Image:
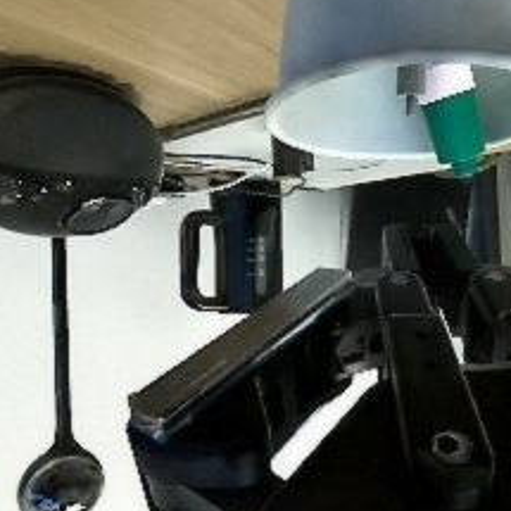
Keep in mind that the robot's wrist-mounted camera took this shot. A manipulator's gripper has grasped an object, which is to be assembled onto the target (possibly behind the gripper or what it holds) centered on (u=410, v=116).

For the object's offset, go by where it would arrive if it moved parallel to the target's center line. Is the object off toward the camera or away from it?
away
